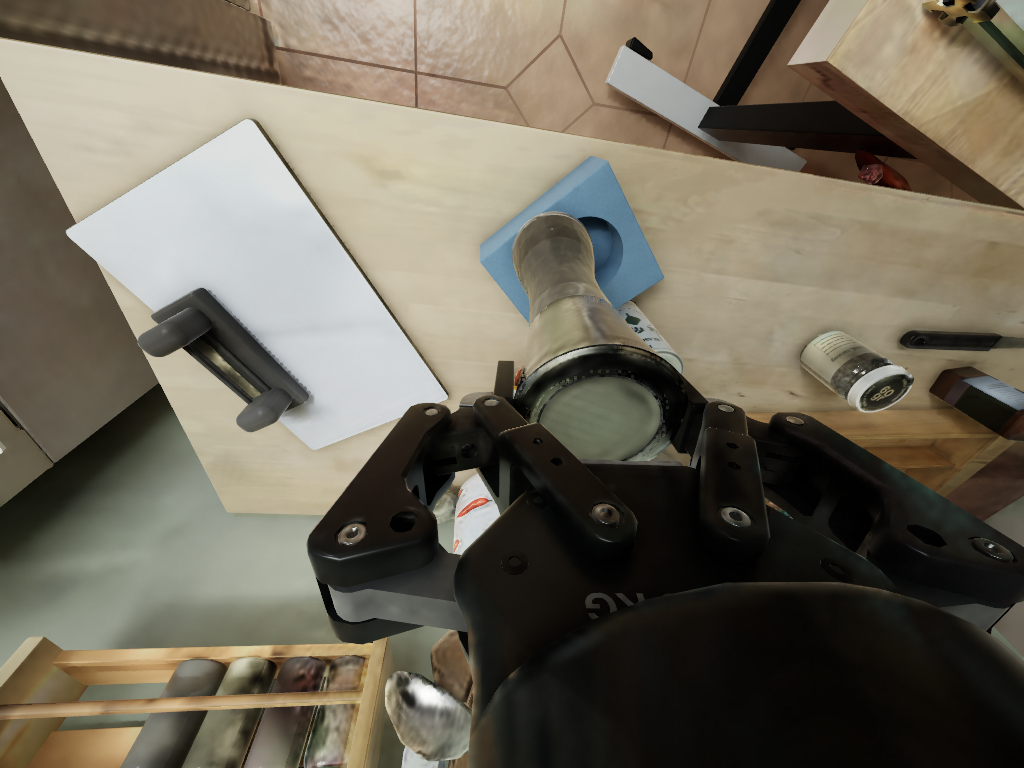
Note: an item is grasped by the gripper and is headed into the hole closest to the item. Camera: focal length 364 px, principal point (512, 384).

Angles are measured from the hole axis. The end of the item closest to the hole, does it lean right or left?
It leans right.
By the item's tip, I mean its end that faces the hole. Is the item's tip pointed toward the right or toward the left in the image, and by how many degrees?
Toward the right, 4°
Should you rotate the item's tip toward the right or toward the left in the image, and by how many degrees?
Toward the left, 4°
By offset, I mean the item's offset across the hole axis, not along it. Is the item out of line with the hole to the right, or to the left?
left
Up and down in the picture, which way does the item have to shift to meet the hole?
Down
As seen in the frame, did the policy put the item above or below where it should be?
Above
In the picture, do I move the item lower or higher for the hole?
Move it lower in the picture.
